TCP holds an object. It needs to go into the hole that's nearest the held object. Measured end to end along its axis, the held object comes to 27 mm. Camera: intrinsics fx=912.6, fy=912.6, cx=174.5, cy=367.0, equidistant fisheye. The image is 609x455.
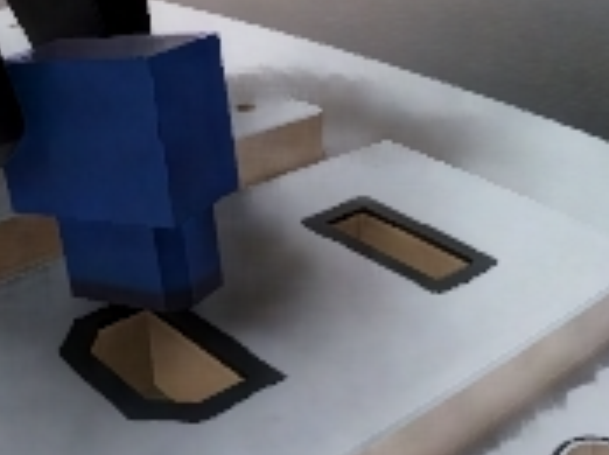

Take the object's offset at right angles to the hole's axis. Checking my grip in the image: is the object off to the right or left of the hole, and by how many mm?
Left, 1.1 mm
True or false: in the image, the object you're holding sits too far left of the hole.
True
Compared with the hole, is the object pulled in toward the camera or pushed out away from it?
Pushed out
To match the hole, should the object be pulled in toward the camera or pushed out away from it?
Pulled in
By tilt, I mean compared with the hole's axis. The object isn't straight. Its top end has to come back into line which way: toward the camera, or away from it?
toward
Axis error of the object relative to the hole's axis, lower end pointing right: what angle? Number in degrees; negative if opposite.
4
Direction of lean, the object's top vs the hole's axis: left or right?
Left
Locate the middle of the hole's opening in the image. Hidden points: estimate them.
x=156, y=354
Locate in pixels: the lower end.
x=139, y=289
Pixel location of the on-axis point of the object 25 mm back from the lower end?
x=100, y=62
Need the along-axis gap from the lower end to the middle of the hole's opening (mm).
3.5 mm
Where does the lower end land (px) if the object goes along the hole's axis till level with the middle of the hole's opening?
x=142, y=316
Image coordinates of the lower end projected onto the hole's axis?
x=153, y=326
